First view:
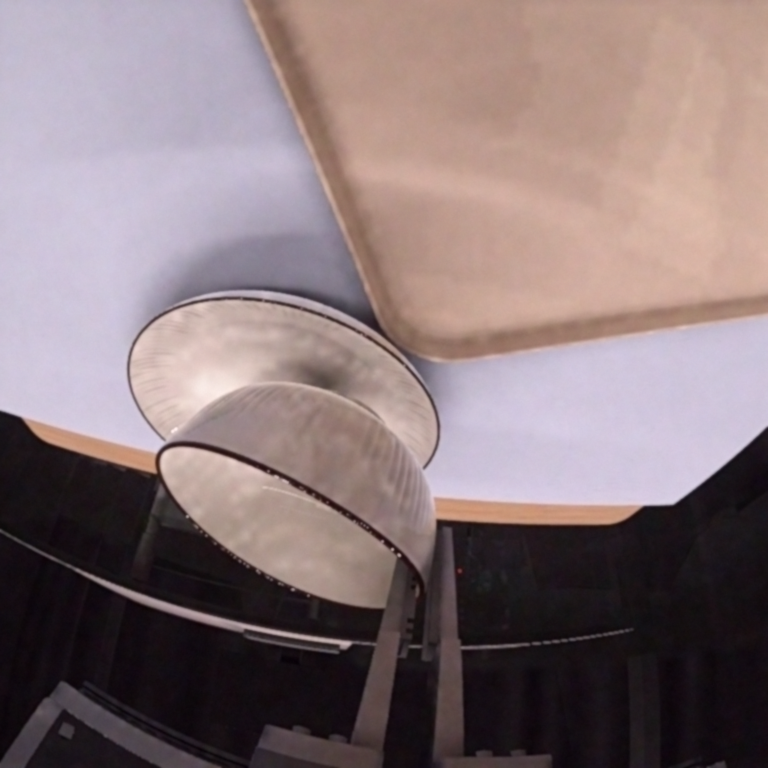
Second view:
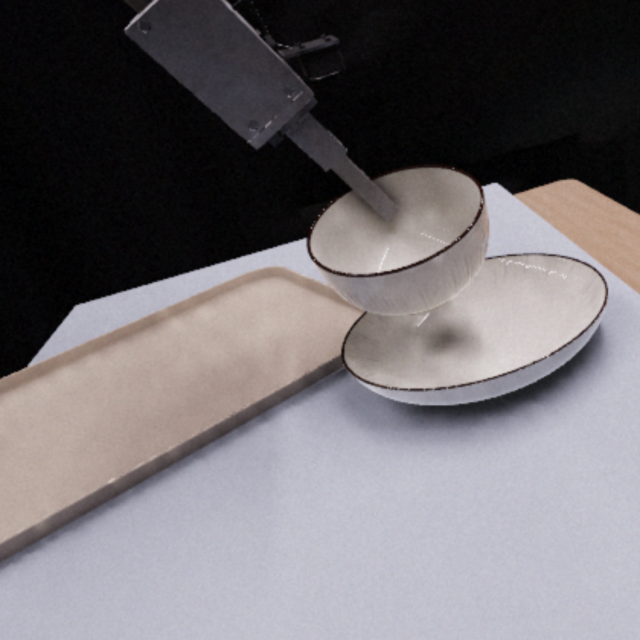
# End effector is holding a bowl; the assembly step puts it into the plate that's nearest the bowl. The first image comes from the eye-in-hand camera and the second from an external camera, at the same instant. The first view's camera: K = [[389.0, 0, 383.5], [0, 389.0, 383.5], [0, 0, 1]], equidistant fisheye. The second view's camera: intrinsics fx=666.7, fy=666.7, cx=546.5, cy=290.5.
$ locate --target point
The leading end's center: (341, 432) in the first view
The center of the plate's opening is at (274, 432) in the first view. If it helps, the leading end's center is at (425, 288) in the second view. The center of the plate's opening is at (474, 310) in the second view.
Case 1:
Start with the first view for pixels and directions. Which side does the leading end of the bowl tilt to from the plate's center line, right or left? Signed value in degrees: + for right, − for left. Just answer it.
+16.1

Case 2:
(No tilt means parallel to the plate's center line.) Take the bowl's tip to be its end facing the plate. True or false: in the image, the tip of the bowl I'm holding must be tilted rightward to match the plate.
False

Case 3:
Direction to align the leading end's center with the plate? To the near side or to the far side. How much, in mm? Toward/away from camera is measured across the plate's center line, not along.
far side, 30 mm

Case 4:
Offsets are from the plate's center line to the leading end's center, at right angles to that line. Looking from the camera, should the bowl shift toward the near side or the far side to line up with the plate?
Far side
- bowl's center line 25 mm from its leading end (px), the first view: (318, 472)
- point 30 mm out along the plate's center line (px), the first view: (261, 480)
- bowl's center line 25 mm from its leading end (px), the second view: (414, 261)
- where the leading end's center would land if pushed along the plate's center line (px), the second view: (429, 301)
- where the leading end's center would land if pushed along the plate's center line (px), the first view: (343, 415)
